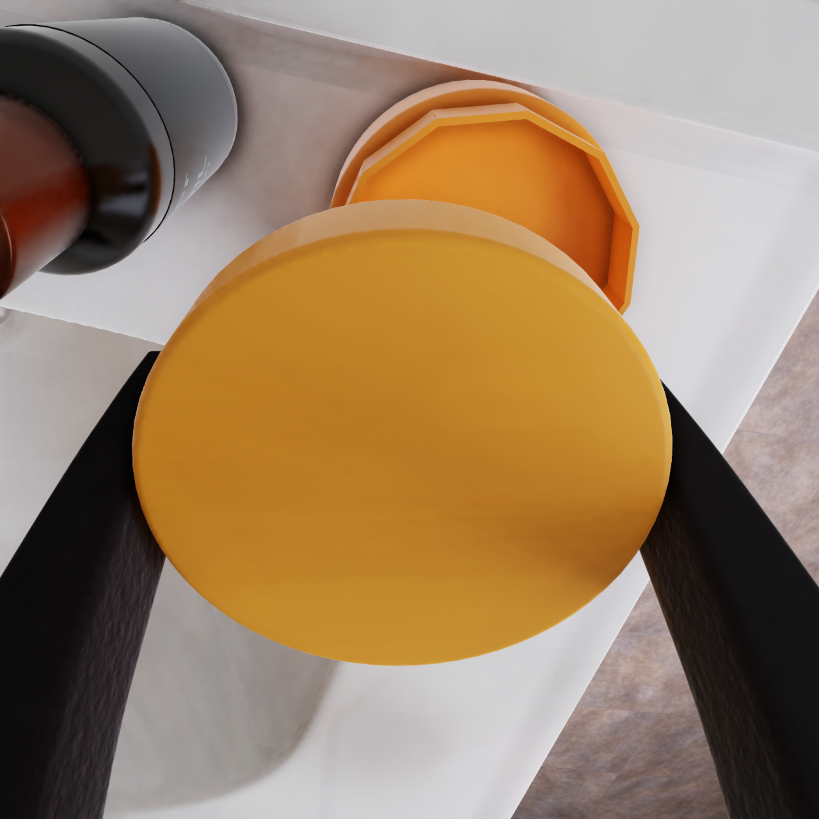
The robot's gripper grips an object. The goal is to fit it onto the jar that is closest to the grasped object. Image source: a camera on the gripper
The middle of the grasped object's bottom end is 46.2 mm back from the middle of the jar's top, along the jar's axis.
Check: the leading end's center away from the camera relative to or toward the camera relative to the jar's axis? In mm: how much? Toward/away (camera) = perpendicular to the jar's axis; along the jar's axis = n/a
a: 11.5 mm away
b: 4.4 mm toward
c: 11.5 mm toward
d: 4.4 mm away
d
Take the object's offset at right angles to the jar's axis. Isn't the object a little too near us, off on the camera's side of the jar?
No
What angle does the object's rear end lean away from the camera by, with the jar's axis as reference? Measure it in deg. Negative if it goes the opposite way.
-1
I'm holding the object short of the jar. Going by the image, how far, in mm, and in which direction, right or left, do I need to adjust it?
20.2 mm, right
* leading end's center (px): [403, 433]
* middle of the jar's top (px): [484, 279]
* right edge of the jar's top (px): [640, 245]
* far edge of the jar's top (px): [504, 407]
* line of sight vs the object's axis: 34°
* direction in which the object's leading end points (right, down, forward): [-0.03, -0.52, 0.85]
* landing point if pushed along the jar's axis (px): [397, 316]
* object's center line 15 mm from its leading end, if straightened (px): [405, 494]
